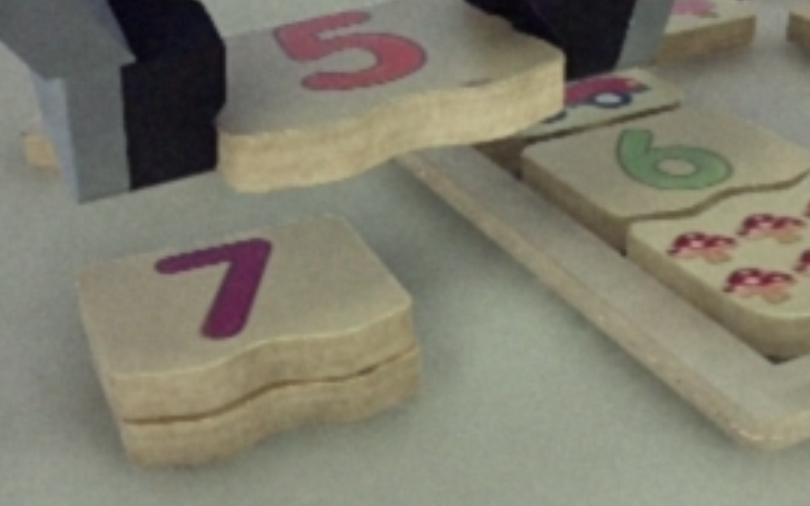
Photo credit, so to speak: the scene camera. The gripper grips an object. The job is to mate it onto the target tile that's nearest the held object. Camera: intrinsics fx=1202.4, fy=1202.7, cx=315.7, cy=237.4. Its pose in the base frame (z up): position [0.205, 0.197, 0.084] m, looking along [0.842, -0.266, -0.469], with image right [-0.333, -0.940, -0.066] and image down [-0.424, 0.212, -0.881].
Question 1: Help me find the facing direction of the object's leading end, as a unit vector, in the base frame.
[0.02, -0.02, -1.00]
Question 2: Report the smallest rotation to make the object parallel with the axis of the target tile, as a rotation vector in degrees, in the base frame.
[1, 1, 0]
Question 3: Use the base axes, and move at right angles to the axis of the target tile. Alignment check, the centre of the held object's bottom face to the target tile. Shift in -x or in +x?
+x
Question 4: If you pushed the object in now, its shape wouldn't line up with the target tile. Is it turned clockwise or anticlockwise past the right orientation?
It's turned anticlockwise past it.
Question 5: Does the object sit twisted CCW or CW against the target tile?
It sits twisted 2.8° CCW.
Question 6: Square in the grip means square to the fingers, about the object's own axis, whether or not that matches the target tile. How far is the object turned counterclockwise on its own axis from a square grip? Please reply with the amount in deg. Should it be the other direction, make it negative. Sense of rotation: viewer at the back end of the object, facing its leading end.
0.4
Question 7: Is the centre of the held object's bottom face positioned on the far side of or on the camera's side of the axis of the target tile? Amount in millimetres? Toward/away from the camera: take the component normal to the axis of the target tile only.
7 mm to the camera's side
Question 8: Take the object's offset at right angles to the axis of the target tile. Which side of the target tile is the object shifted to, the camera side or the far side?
The camera side, 7 mm.
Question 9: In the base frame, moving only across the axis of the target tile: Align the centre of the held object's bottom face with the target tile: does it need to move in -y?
no
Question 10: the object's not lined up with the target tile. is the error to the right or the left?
to the right
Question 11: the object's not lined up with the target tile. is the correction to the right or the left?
to the left
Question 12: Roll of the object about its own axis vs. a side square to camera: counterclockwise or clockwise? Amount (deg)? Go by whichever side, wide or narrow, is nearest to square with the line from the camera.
22.7° counterclockwise
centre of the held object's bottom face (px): [360, 109]
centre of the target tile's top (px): [238, 289]
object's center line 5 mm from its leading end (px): [357, 64]
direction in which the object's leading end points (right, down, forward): [0.08, 0.87, 0.49]
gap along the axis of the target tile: 24 mm
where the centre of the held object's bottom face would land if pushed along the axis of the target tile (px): [371, 310]
